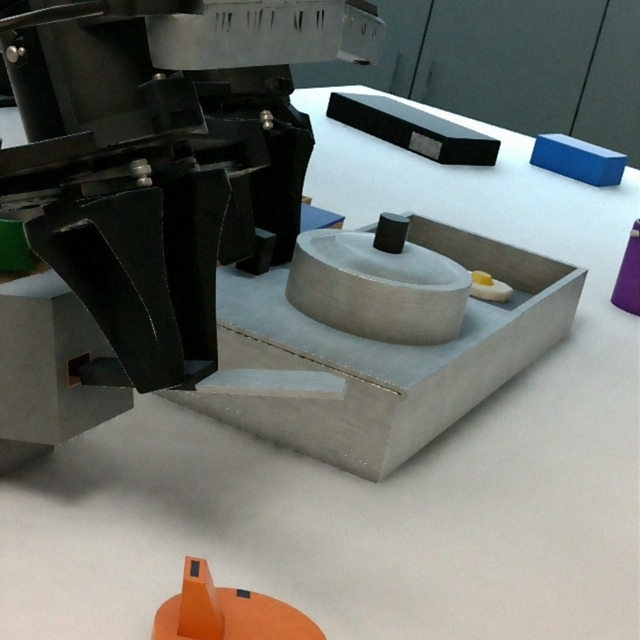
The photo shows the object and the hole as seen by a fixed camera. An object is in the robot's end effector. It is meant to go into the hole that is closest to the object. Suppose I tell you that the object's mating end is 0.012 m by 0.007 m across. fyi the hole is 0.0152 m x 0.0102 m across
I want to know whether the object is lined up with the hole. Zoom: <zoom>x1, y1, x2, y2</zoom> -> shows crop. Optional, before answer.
<zoom>30, 320, 140, 430</zoom>
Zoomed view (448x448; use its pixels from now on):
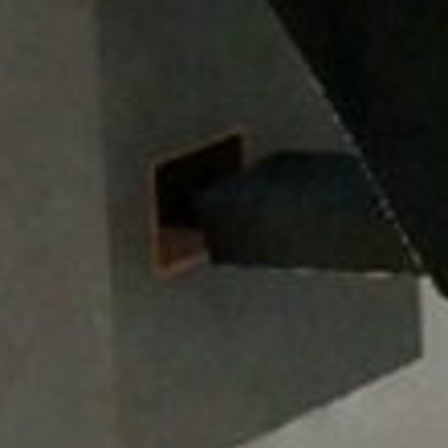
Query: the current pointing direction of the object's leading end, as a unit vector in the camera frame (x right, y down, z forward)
[-0.78, -0.01, 0.63]
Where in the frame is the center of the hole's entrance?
x=201, y=200
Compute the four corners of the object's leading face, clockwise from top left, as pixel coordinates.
x=188, y=199, x=278, y=148, x=298, y=216, x=209, y=267
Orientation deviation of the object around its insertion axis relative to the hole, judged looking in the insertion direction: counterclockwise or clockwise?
counterclockwise
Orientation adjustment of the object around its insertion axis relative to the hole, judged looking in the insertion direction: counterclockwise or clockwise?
clockwise
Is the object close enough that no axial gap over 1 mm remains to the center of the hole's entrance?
no
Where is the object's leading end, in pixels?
x=244, y=207
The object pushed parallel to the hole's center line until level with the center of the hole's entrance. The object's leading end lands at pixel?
x=188, y=202
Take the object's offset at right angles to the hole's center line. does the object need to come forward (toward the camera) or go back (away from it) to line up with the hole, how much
back, 2.2 mm
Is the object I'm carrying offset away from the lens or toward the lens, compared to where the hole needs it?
It's offset toward the lens.
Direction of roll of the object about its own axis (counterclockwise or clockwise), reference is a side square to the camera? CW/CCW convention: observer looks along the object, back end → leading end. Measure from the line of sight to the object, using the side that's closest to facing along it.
counterclockwise
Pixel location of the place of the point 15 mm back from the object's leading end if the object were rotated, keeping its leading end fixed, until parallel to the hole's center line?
x=380, y=221
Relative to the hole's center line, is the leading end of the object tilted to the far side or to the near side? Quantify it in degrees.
far side, 16 degrees
